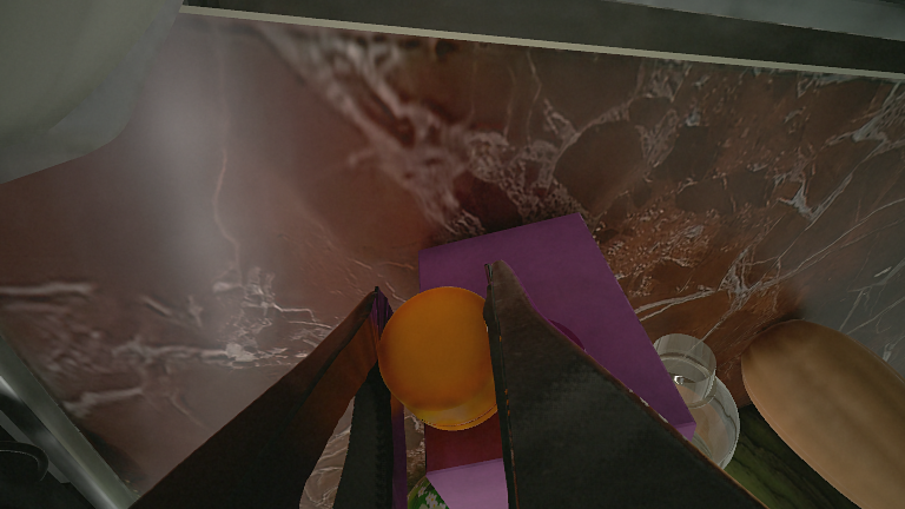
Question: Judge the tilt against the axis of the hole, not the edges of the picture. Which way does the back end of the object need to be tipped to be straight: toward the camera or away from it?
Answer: The back end needs to be tipped away from the camera.
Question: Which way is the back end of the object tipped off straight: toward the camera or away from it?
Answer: The back end is tipped toward the camera.
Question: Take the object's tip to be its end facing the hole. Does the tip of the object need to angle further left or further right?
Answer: Further left
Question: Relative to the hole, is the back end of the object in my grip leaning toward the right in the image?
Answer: No
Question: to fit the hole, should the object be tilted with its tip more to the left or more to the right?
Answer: left
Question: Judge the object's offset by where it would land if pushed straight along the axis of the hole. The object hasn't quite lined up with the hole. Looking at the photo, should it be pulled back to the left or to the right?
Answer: It should be pulled back to the right.
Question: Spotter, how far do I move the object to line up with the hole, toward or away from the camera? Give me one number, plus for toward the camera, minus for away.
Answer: -2 mm
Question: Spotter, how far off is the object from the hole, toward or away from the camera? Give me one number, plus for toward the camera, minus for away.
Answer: +2 mm
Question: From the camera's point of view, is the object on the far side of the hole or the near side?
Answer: The near side
